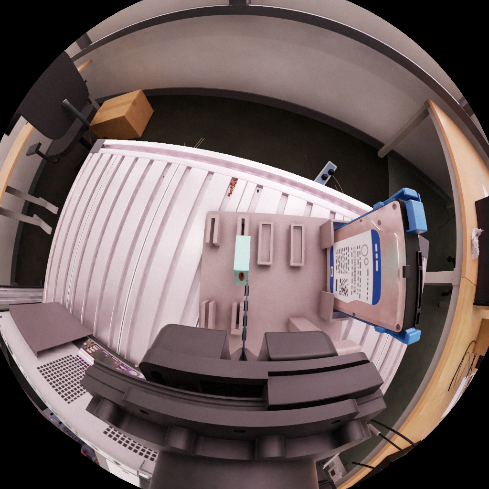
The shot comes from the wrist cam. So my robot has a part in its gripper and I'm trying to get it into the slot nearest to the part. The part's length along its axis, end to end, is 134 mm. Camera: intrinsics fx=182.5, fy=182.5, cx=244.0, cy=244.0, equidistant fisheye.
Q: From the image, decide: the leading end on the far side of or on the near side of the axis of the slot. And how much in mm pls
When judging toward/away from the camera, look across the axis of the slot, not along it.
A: Unclear from this view: probably between 7.0 mm to the near side and 10.0 mm to the far side. A closer look or another angle would help.
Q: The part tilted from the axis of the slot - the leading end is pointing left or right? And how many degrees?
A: 0 degrees
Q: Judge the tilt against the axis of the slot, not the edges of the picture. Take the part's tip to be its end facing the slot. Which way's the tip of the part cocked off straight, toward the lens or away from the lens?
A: Toward
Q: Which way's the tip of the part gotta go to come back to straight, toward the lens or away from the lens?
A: Away
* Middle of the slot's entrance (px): [241, 277]
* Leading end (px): [247, 281]
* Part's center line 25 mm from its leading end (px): [245, 308]
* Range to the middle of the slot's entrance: 16.4 cm
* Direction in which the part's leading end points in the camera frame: [0.06, -0.97, 0.26]
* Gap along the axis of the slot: 3.2 mm
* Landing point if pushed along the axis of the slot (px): [247, 277]
